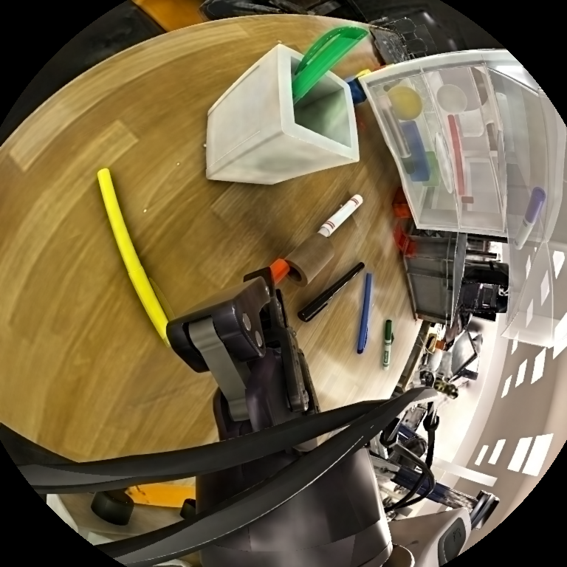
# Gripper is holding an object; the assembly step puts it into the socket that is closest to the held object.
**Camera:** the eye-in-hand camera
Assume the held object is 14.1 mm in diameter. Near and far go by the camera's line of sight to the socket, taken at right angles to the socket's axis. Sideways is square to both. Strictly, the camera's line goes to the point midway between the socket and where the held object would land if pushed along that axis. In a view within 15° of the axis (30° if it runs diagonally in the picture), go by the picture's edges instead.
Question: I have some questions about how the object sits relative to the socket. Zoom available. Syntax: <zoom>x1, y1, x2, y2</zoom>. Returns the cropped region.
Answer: <zoom>240, 220, 340, 320</zoom>
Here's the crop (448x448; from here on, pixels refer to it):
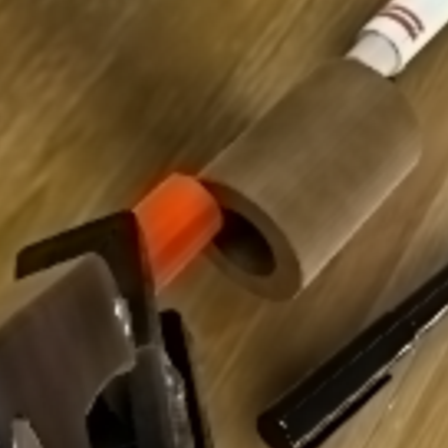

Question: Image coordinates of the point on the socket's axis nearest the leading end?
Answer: x=239, y=242

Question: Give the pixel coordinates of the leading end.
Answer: x=195, y=202

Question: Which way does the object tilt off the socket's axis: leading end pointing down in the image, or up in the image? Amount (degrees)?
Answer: 0°

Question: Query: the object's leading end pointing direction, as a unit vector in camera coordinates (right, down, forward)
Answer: [0.64, -0.64, 0.42]

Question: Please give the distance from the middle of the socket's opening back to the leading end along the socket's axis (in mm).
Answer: 0 mm

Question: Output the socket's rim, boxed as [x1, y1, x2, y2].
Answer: [205, 206, 275, 277]

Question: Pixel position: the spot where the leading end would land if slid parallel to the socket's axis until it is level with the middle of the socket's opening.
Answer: x=195, y=202

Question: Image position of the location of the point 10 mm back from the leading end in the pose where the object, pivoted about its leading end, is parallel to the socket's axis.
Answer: x=161, y=235

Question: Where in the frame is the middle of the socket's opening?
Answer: x=239, y=242
